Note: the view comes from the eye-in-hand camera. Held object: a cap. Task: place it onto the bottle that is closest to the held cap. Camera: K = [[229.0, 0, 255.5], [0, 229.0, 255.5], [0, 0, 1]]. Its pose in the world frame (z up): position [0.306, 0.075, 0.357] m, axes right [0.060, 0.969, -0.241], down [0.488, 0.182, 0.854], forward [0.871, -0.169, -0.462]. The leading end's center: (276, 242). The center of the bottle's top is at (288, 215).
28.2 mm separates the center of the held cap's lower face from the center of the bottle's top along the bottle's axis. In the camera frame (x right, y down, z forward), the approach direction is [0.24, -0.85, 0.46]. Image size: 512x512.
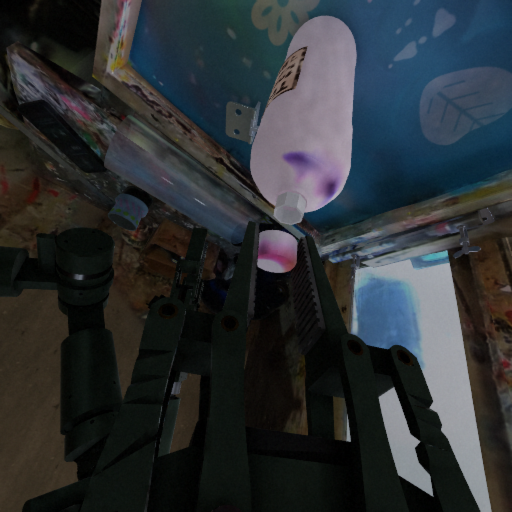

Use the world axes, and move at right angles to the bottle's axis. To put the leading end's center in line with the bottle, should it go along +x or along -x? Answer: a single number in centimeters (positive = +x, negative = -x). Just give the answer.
0.56

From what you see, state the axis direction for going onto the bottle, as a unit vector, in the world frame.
[0.00, 0.00, -1.00]

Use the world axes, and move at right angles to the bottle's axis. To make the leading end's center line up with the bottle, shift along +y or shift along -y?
+y

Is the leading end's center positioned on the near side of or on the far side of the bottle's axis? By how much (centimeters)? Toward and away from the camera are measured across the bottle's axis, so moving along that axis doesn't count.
Near side, 0.53 cm

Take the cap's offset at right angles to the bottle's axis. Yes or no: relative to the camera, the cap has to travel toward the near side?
No

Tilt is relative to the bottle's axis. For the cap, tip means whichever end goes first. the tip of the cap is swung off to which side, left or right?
left

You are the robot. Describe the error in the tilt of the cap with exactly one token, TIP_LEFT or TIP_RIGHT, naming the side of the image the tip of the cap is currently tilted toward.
TIP_LEFT

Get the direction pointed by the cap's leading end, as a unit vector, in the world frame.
[0.01, -0.10, -0.99]

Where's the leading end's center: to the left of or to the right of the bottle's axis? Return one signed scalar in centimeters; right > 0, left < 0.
-0.36

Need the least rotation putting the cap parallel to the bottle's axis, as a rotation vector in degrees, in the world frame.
[6, 1, 0]
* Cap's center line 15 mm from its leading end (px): (273, 262)
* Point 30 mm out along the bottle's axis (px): (280, 250)
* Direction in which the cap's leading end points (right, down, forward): [0.14, -0.86, 0.49]
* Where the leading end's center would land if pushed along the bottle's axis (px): (284, 209)
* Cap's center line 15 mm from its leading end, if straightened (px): (271, 262)
